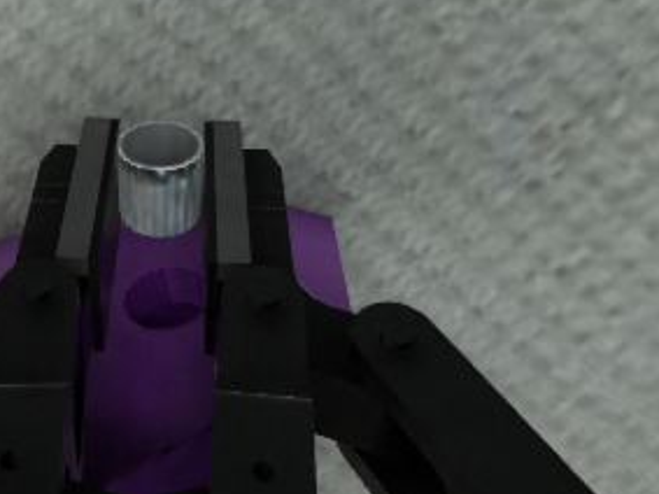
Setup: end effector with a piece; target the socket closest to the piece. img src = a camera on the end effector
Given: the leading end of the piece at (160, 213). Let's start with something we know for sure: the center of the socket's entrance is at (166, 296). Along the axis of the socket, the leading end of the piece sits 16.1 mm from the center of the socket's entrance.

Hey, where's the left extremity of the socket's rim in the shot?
(123, 306)
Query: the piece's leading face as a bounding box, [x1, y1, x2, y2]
[119, 189, 201, 240]
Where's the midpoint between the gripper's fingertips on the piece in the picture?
(161, 180)
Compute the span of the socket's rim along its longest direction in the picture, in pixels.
88
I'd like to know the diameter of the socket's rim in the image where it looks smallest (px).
60
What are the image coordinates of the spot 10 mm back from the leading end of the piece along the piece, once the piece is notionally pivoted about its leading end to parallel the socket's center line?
(151, 170)
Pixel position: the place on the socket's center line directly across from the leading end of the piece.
(151, 230)
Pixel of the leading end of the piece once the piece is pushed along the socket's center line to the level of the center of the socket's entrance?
(174, 279)
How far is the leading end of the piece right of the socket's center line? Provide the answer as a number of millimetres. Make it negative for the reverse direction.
2.3
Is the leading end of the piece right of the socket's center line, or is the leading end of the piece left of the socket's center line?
right
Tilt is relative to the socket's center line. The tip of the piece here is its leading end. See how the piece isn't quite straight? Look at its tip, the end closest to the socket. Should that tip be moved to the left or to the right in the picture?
Right
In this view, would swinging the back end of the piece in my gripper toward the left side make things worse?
No
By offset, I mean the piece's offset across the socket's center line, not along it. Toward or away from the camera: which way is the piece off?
Away from the camera
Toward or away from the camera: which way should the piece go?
Toward the camera
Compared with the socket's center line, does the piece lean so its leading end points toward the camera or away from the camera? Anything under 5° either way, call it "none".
none
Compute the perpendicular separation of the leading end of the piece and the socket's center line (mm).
4.9
